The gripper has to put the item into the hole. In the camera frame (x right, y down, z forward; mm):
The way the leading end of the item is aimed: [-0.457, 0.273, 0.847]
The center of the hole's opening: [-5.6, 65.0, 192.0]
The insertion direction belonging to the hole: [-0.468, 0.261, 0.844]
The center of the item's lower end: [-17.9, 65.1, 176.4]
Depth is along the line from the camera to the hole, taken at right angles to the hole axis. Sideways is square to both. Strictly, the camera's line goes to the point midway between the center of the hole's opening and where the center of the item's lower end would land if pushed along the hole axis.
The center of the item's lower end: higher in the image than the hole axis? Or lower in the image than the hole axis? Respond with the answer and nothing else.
lower
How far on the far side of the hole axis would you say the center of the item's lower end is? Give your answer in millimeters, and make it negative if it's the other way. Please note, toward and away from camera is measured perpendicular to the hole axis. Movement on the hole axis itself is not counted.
-17.3
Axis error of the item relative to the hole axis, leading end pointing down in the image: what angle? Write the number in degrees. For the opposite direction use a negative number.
1
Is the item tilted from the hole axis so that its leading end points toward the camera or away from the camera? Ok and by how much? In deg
away, 1 degree
